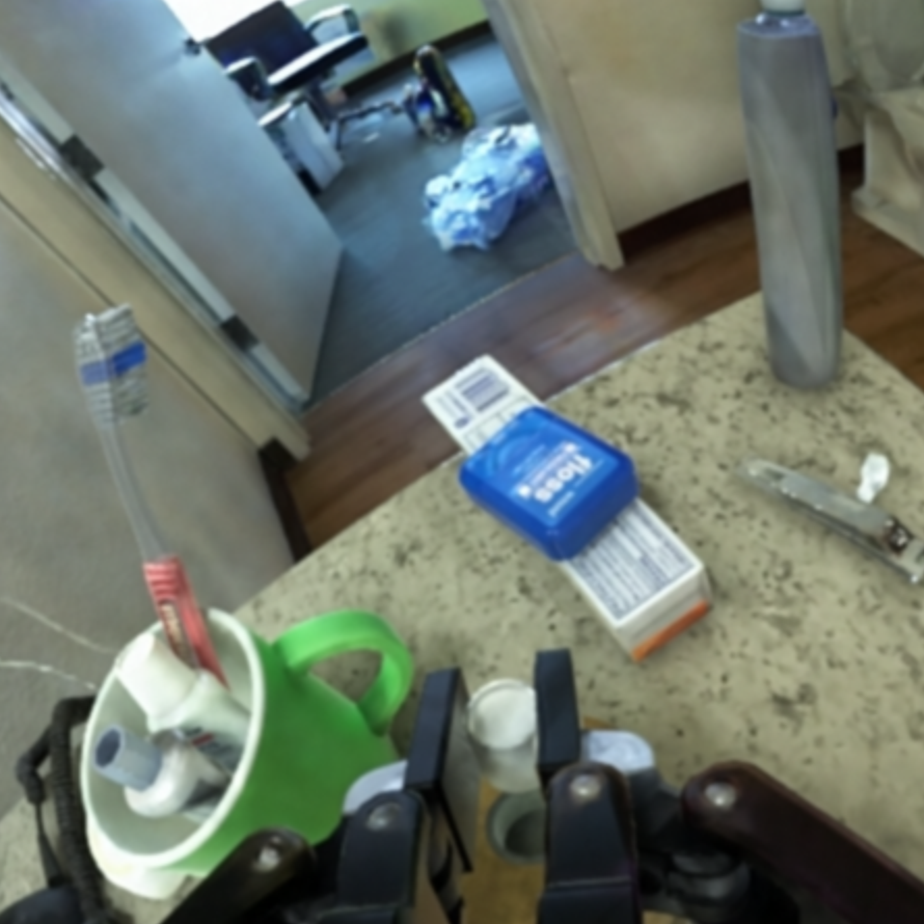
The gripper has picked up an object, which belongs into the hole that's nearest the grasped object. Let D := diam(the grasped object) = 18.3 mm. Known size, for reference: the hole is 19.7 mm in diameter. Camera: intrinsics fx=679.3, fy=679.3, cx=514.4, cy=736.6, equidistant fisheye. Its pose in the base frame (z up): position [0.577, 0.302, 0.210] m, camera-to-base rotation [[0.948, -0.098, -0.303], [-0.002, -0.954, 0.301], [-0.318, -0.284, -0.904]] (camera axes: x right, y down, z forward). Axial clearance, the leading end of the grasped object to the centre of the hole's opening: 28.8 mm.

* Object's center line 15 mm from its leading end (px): x=505, y=723
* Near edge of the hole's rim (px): x=545, y=854
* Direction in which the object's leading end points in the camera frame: [0.18, 0.43, 0.89]

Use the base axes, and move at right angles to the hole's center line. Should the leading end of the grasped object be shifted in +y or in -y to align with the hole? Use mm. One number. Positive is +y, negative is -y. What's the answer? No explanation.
-0.5

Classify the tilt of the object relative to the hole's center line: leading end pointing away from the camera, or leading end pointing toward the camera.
Away

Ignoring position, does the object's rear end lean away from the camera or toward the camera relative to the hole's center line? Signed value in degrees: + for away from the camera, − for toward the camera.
-10.3

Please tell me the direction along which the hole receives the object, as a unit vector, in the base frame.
[-0.09, -0.31, -0.95]

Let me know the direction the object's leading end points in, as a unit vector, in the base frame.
[-0.14, -0.14, -0.98]
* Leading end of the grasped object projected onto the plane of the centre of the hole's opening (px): x=544, y=819

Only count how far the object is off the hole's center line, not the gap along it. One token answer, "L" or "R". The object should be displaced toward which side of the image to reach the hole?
L
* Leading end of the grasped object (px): x=519, y=754
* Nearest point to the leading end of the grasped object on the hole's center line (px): x=505, y=757
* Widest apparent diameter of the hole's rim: 79 px
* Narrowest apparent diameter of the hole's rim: 67 px
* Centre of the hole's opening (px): x=532, y=821
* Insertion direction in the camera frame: [0.22, 0.58, 0.79]
